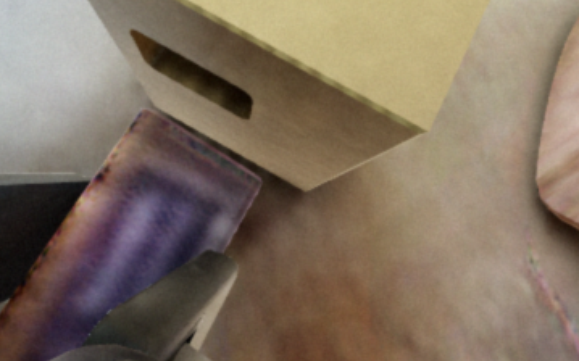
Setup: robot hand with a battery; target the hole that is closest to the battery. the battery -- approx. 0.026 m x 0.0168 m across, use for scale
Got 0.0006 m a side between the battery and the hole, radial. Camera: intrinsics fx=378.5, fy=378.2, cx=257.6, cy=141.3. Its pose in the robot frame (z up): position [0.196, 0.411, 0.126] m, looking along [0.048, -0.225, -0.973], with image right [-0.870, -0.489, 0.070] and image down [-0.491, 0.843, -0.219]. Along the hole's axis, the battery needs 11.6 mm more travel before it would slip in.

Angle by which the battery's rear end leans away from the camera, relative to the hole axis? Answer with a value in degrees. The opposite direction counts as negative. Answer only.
-0.6
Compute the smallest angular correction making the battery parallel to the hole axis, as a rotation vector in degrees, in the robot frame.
[-1, 0, 0]
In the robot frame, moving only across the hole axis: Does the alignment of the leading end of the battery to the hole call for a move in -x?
No
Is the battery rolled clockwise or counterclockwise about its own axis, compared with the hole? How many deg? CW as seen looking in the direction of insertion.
15.5 deg clockwise
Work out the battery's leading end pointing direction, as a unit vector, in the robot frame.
[0.00, -1.00, -0.01]
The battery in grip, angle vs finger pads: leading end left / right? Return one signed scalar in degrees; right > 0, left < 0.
0.5
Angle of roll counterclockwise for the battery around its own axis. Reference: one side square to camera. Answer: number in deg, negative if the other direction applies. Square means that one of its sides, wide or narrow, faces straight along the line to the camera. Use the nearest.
-5.4
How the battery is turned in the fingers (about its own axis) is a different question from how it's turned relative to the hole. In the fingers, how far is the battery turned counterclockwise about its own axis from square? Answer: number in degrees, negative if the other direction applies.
-23.7
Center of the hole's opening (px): (193, 78)
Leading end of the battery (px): (200, 147)
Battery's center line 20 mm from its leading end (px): (143, 238)
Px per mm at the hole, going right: 5.0
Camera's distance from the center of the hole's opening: 8.0 cm
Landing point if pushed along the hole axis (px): (230, 99)
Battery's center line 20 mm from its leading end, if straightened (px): (144, 238)
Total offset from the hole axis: 8.7 mm
